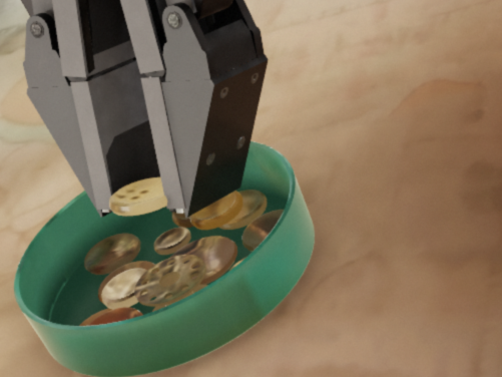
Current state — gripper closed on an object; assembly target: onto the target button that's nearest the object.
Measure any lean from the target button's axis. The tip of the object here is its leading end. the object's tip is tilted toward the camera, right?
yes
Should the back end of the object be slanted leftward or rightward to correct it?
It should be slanted leftward.
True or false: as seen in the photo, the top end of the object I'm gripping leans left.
False
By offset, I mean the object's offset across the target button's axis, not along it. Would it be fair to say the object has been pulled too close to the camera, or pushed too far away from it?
pulled
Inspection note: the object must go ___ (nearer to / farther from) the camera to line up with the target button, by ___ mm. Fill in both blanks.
Farther from, 6.8 mm
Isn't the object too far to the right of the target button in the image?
No
